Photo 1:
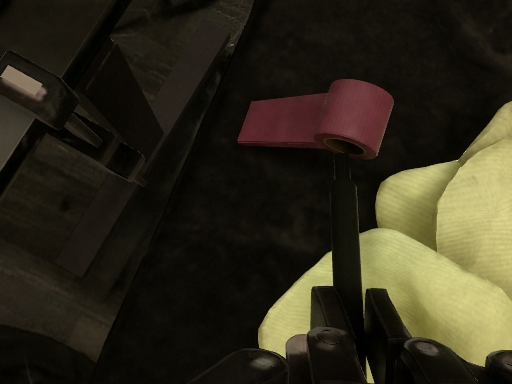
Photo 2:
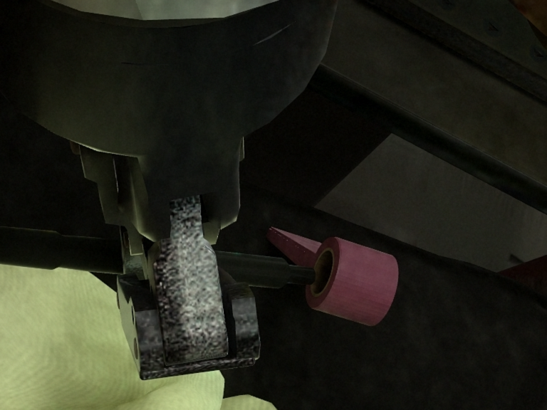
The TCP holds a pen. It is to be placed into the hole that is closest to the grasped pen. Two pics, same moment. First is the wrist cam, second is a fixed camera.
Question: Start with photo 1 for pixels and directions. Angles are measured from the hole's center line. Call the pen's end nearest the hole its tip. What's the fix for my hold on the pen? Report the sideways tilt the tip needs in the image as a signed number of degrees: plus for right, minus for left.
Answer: 18.8°

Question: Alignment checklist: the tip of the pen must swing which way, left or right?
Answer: right

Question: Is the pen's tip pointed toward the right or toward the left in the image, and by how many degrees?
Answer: Toward the left, 18.8°

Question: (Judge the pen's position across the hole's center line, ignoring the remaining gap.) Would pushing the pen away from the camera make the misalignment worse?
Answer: Yes

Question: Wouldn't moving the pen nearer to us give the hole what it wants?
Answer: Yes

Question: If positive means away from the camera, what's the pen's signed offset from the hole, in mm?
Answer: +4.0 mm

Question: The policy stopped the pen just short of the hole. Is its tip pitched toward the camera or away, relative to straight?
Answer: Its tip is pitched away from the camera.

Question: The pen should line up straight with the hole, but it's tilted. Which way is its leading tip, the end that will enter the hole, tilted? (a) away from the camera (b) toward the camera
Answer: a
